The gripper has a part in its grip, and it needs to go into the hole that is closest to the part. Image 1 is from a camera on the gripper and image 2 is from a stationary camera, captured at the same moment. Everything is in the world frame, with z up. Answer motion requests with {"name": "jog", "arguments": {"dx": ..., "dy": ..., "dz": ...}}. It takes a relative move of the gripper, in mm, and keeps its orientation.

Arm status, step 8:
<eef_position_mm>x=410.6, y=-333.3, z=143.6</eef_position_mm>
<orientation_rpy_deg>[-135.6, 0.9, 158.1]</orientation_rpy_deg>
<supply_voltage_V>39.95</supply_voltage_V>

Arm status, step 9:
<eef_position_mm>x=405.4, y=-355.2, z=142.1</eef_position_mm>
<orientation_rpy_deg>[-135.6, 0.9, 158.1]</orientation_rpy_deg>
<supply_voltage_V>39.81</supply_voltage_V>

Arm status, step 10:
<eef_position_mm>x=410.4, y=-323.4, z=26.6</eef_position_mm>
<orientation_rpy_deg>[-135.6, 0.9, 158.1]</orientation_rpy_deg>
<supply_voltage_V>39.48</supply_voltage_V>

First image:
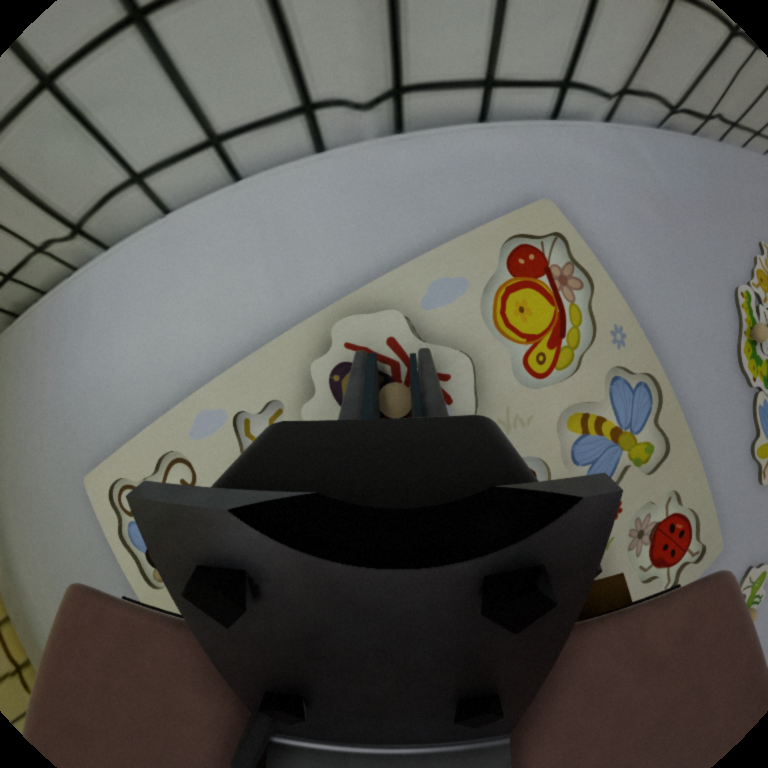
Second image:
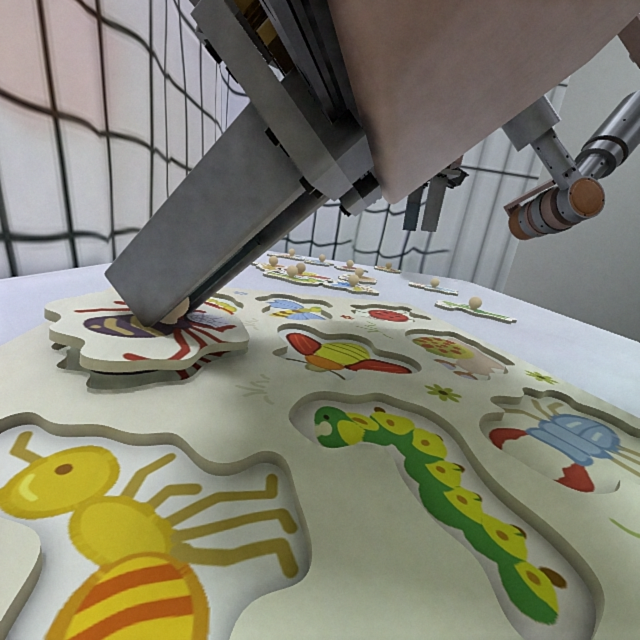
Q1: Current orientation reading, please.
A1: [-135.6, 0.9, 158.1]
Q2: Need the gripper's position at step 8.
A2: x=410.6, y=-333.3, z=143.6
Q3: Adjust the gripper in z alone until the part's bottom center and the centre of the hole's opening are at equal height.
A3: {"name": "jog", "arguments": {"dx": 0.0, "dy": 0.0, "dz": -7.7}}
